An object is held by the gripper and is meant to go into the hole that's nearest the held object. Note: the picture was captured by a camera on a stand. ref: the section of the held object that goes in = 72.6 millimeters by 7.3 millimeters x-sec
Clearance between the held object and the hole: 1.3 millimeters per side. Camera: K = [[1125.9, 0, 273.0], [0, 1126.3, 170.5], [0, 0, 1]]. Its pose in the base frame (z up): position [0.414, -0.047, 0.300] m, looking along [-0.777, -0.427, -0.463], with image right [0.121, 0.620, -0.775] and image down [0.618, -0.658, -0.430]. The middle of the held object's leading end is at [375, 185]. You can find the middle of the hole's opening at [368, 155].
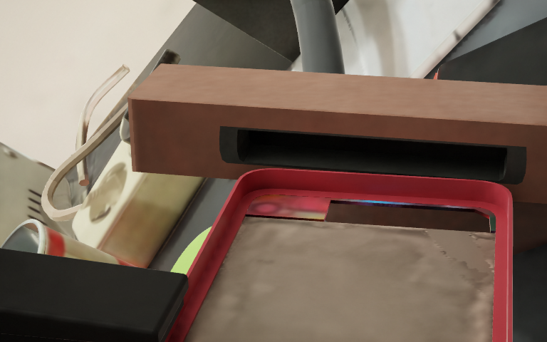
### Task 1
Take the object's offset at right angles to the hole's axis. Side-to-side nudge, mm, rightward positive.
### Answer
-4.4 mm
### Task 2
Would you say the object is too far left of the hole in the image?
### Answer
No
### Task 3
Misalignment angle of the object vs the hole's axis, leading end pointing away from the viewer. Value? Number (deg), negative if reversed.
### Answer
0
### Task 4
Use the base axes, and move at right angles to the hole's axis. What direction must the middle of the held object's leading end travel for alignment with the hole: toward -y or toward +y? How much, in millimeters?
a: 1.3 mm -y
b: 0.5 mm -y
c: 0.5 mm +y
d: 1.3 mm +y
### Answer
d
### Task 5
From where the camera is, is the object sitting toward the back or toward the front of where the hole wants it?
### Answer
back
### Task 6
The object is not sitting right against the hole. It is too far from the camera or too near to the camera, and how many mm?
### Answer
Too far from the camera, by 3.4 mm.
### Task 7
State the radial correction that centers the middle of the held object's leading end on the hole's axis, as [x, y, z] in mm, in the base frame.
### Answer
[-2.2, 1.3, 5.0]
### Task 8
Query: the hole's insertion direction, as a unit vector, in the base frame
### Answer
[-0.91, 0.00, -0.41]
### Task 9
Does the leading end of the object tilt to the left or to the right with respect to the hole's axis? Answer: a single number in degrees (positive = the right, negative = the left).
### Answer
-1
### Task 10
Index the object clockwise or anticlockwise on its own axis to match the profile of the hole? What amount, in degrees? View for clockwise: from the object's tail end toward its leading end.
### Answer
1 degree clockwise
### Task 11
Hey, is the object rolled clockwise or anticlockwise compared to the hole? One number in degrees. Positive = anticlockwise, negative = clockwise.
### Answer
1
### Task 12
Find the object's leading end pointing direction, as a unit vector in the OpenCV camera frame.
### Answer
[0.19, -0.40, 0.90]
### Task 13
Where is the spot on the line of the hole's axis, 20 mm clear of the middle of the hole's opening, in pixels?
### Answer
[358, 183]
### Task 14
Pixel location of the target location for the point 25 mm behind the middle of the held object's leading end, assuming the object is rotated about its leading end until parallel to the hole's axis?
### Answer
[362, 225]
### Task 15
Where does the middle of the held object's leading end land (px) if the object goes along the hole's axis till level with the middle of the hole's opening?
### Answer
[380, 170]
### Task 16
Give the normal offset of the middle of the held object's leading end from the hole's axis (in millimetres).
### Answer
5.6
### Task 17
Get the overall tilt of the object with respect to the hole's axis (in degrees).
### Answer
1
